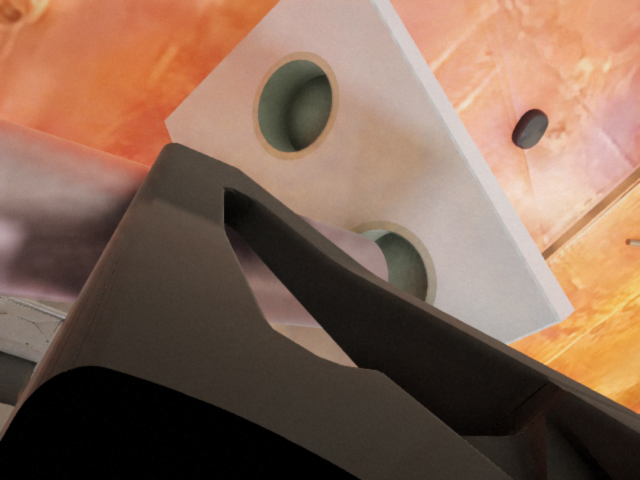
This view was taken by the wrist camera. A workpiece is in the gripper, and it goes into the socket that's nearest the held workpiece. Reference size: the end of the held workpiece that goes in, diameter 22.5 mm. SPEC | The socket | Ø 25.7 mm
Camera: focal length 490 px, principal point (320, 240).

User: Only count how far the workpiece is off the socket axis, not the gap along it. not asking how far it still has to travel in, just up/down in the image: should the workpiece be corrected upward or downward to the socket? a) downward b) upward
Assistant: a
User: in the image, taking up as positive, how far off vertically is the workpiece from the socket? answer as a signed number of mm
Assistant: +0.8 mm
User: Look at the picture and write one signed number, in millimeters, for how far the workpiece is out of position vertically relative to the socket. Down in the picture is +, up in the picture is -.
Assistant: -0.8 mm
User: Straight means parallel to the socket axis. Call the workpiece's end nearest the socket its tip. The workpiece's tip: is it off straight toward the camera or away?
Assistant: Toward, by 9.2°.
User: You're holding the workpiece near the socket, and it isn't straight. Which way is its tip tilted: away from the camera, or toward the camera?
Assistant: toward
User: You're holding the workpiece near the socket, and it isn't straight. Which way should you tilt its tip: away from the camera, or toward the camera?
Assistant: away
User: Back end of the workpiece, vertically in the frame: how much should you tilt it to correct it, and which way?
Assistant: 11.7°, down
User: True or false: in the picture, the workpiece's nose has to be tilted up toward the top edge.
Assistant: True
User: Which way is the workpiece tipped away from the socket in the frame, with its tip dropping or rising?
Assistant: dropping
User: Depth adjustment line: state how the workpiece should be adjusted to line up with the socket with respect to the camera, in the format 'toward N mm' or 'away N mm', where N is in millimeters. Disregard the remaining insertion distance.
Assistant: toward 2.7 mm
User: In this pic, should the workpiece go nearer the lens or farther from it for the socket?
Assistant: Nearer
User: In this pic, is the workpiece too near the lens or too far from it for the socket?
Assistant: Too far
